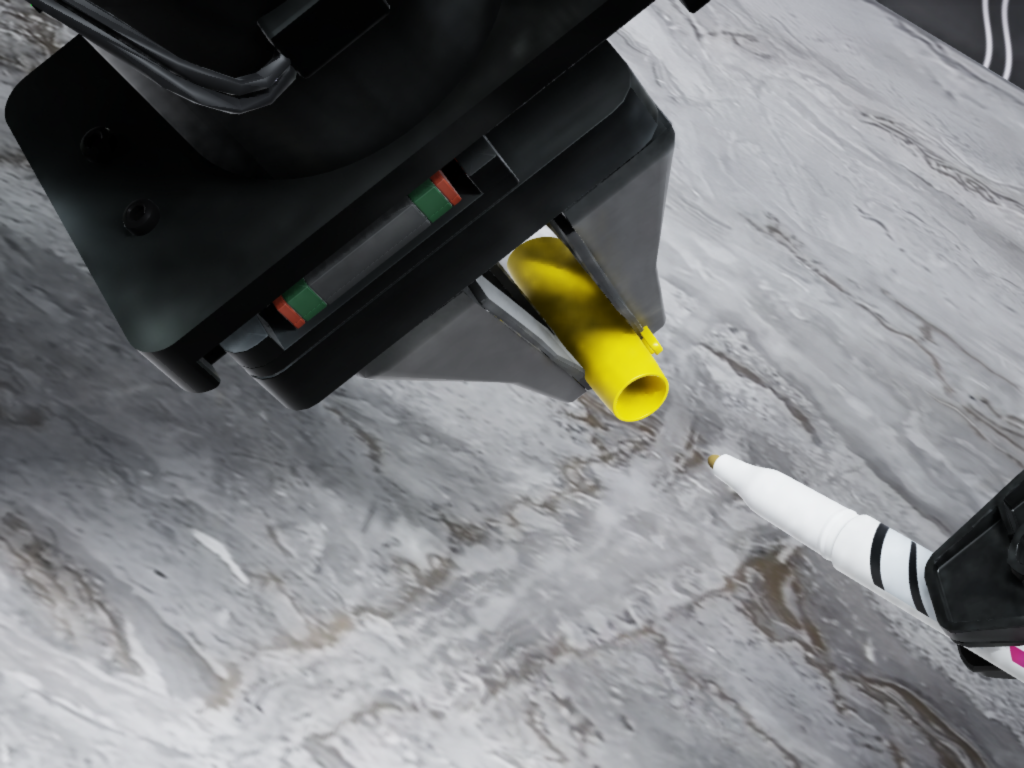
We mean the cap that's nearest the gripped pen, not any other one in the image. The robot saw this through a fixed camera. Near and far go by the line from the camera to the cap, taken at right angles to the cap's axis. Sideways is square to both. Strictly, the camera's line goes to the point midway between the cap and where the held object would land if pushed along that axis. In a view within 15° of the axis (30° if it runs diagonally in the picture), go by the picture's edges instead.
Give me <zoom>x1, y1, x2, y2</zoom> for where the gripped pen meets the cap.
<zoom>560, 310, 860, 610</zoom>
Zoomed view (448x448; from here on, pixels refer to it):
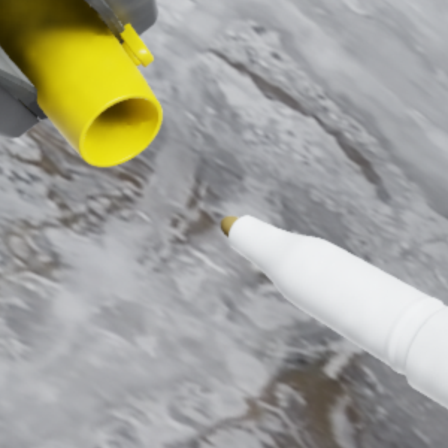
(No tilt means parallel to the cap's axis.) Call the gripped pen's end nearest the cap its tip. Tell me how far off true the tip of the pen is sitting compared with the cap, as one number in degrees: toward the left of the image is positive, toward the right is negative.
18°
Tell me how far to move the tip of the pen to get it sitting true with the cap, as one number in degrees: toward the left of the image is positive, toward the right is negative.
-18°
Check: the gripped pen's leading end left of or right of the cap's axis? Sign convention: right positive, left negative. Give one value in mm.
3
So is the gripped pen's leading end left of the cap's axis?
No
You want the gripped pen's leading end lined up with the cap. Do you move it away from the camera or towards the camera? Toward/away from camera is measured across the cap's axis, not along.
Towards
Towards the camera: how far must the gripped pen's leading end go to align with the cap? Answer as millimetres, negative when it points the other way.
2
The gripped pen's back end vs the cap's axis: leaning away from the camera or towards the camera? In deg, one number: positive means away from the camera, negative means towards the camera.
-1
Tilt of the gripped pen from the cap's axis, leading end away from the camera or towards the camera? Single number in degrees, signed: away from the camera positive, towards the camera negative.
1
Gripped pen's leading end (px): [222, 220]
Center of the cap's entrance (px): [121, 131]
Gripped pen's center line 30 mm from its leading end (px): [420, 337]
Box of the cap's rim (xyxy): [84, 98, 158, 163]
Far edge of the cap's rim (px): [136, 151]
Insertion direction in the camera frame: [-0.43, -0.63, 0.65]
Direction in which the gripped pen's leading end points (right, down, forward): [-0.65, -0.40, 0.64]
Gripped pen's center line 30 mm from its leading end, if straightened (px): [357, 401]
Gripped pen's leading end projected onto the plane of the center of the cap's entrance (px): [149, 122]
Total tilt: 18°
